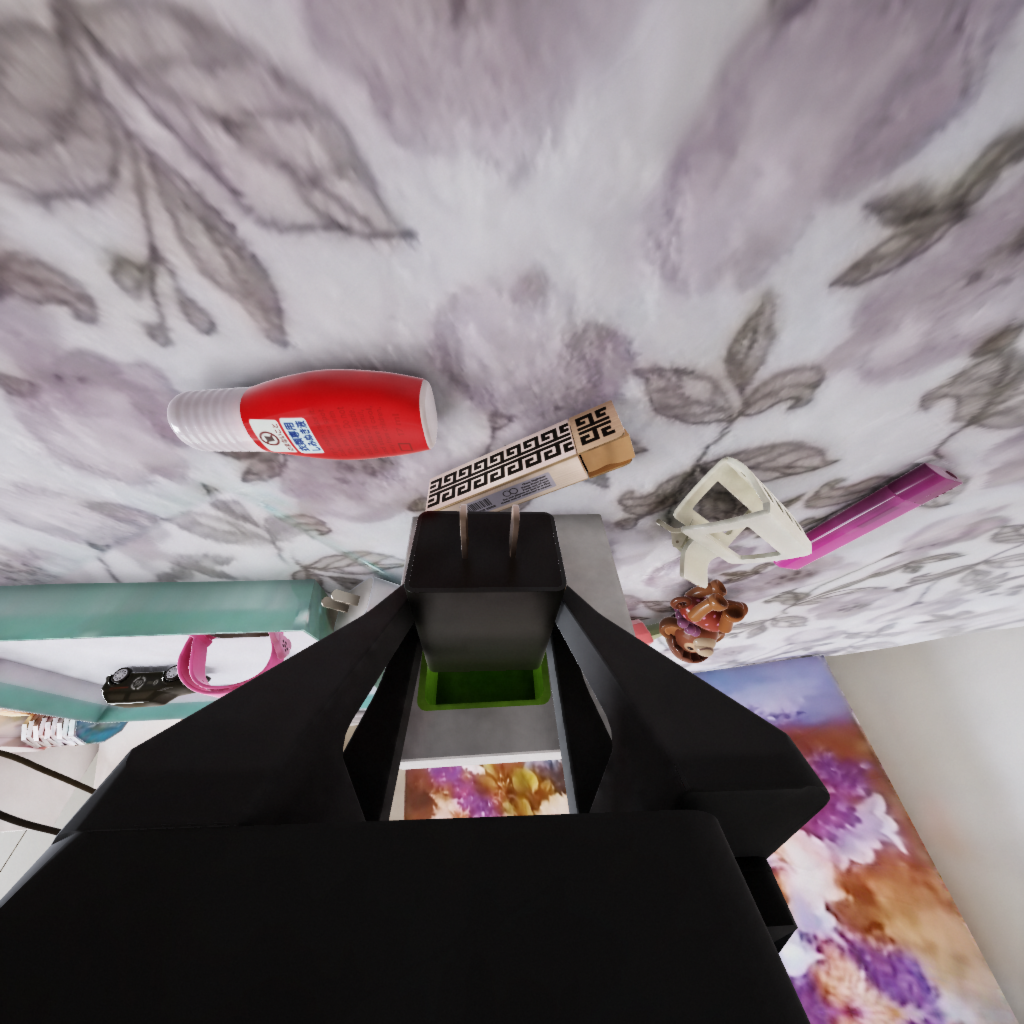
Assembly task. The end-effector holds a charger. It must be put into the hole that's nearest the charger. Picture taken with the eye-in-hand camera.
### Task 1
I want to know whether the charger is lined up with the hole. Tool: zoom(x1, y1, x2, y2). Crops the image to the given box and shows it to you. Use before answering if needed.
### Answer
zoom(330, 420, 680, 770)
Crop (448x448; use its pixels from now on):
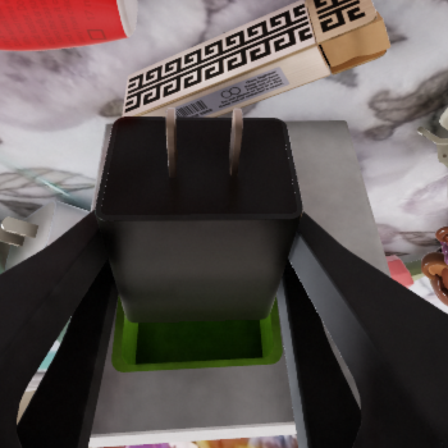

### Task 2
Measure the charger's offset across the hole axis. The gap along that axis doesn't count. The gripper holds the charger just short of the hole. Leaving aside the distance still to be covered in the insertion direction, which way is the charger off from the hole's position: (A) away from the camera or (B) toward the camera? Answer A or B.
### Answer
A

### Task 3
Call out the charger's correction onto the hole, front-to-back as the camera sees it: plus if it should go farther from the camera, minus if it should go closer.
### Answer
-7.8 mm

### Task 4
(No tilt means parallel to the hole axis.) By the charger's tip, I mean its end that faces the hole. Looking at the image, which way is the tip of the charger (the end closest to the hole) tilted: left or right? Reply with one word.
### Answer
left

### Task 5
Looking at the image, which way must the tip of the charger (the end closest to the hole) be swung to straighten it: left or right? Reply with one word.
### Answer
right

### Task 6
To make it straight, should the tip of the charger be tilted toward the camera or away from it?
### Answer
The tip should be tilted 6° away from the camera.

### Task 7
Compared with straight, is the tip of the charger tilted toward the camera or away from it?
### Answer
The tip is tilted 6° toward the camera.

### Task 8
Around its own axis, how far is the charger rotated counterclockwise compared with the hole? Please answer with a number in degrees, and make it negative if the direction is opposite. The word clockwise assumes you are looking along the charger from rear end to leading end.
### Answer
-1

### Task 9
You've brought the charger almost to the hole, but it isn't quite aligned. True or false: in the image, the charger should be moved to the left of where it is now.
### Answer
True

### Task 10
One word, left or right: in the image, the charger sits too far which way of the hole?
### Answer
right

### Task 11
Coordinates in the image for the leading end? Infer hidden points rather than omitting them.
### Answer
(199, 272)

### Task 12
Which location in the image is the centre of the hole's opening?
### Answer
(198, 304)

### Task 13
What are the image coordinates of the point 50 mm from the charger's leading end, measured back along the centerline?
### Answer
(201, 167)

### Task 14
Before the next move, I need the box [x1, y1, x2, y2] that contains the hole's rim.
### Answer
[119, 252, 274, 365]

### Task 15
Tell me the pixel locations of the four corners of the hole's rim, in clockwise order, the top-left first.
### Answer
(130, 257), (264, 252), (274, 357), (119, 365)

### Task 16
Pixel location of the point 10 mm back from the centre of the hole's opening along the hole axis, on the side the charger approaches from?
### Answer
(197, 293)

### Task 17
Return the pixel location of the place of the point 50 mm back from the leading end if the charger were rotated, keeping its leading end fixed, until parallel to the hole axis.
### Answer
(195, 188)

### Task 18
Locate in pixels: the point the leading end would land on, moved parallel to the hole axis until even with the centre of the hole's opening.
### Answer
(199, 277)
